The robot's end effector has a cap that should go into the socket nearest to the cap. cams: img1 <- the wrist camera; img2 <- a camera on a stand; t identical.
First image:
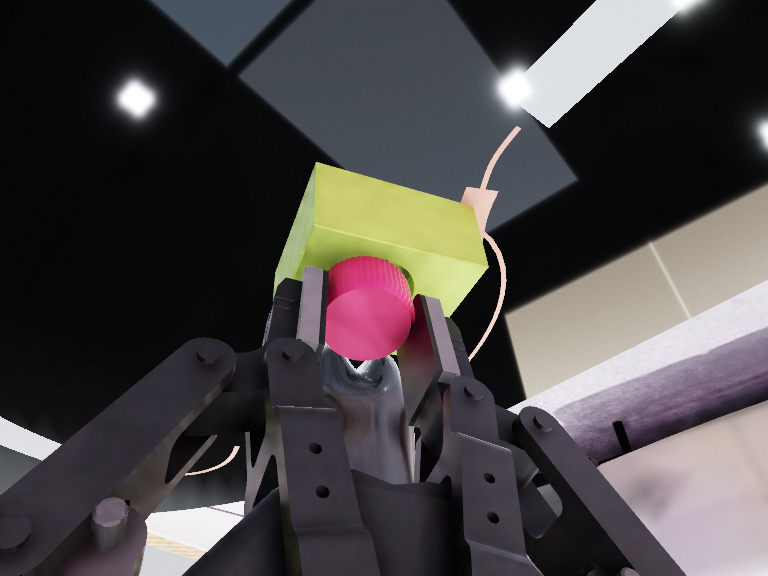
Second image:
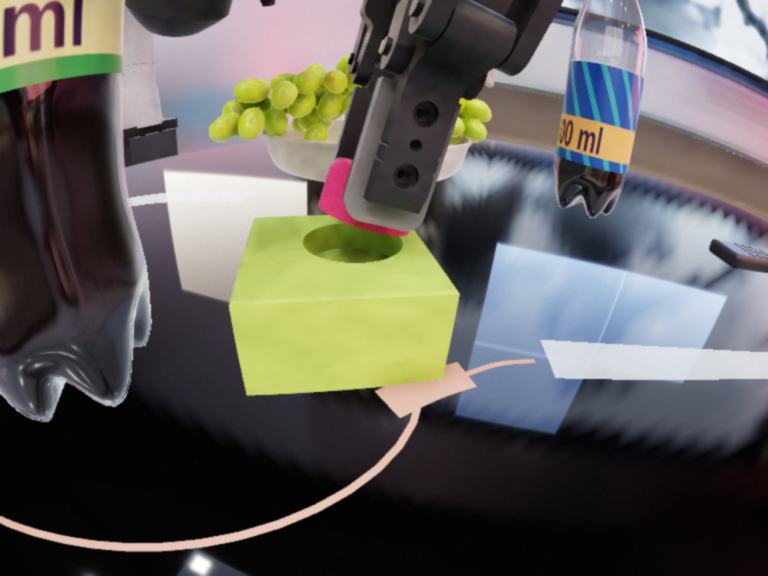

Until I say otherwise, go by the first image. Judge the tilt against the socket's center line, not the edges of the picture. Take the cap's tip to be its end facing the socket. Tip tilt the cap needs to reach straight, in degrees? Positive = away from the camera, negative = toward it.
-17°

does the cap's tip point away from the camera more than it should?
yes

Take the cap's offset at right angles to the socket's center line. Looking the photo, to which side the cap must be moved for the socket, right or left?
Right

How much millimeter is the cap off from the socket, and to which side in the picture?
1.6 mm to the left

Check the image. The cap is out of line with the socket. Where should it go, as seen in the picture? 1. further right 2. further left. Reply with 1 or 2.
1

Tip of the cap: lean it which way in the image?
Right

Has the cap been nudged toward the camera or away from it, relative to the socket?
Toward it

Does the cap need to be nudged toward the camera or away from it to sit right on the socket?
Away from it
